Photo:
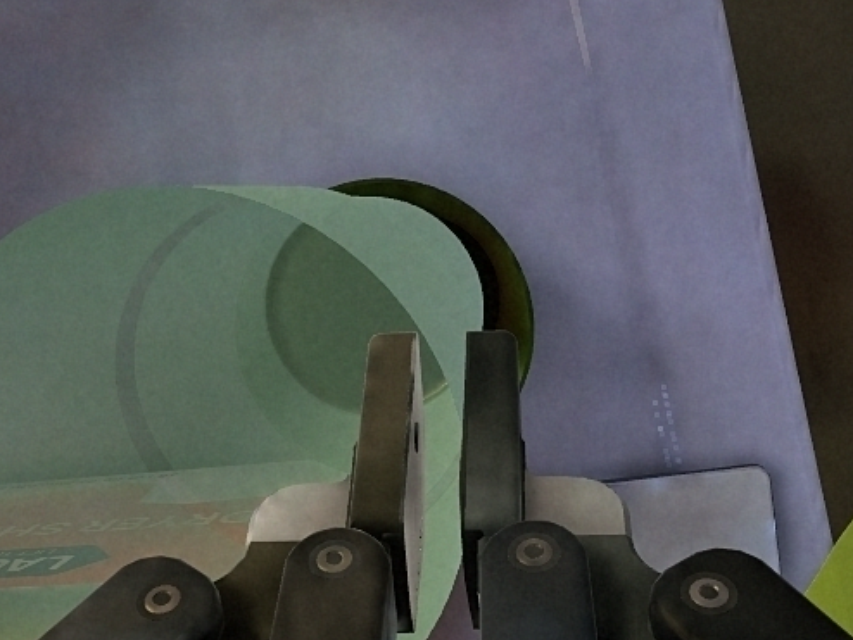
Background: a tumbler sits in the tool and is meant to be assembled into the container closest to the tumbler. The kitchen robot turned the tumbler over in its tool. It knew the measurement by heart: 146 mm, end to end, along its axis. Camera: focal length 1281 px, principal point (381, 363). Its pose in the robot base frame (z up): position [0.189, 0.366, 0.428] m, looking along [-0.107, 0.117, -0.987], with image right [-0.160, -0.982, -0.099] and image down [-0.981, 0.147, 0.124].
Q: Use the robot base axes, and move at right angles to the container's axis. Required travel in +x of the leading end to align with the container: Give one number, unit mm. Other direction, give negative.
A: -7.5
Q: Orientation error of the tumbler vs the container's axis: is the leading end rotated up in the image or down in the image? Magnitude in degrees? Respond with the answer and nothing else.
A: up, 5°
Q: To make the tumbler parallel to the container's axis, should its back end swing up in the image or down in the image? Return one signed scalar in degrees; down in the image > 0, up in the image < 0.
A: -5
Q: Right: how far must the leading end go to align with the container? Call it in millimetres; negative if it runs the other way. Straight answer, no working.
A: 0.2
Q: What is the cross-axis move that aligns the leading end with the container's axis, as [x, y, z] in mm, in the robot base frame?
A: [-7.5, 1.0, 0.0]
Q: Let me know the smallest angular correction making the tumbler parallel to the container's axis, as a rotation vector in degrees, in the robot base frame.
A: [5, 4, 0]
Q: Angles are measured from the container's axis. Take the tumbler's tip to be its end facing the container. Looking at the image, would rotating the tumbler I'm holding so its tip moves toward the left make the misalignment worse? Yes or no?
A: No
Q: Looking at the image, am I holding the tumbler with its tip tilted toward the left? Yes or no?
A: No
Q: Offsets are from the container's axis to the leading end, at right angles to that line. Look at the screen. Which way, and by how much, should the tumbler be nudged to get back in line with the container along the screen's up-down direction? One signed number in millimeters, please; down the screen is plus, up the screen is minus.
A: +7.6 mm
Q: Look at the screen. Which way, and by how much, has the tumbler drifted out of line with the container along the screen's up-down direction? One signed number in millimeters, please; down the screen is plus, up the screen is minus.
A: -7.6 mm
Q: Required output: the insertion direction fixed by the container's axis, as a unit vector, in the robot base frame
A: [0.00, 0.00, -1.00]
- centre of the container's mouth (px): (382, 330)
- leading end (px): (374, 306)
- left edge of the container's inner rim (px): (238, 328)
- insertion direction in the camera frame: [0.10, -0.12, 0.99]
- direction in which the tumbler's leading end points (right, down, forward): [0.18, -0.20, 0.96]
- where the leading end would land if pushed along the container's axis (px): (382, 300)
